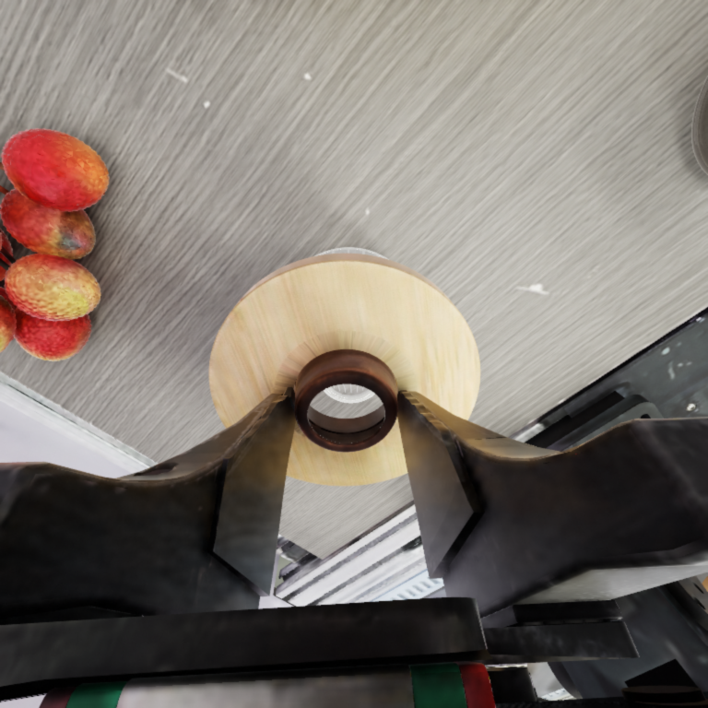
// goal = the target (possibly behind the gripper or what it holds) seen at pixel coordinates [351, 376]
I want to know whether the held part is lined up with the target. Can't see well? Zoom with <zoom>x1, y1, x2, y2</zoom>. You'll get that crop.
<zoom>130, 180, 560, 610</zoom>
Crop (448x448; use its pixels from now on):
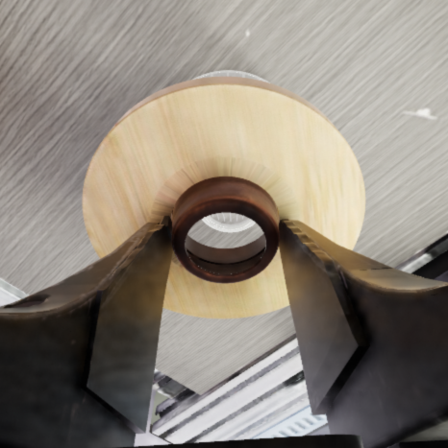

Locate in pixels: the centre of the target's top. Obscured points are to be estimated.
[230, 204]

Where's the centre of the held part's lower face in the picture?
[225, 208]

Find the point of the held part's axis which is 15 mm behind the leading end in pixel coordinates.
[225, 227]

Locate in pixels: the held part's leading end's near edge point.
[221, 75]

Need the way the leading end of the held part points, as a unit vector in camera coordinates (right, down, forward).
[-0.03, -0.48, 0.88]

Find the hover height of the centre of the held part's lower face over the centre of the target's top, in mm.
3.9

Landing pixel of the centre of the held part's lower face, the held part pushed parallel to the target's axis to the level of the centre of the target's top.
[225, 204]

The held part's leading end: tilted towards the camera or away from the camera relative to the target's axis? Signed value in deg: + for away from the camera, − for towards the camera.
-2

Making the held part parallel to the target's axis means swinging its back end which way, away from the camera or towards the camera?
towards
